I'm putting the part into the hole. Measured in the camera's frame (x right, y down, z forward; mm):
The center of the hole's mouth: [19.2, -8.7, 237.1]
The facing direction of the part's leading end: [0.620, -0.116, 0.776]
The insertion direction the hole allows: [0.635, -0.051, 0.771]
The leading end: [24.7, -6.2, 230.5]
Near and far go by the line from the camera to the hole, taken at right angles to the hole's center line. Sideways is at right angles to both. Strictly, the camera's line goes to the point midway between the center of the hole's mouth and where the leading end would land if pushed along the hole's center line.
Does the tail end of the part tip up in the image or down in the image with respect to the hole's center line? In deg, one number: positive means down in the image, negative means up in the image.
3.7
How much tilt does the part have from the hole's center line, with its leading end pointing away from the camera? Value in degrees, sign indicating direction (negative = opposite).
0.8
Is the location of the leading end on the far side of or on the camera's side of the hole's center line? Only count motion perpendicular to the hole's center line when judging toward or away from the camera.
camera's side
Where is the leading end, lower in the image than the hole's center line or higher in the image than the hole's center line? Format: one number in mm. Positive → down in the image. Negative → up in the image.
2.6
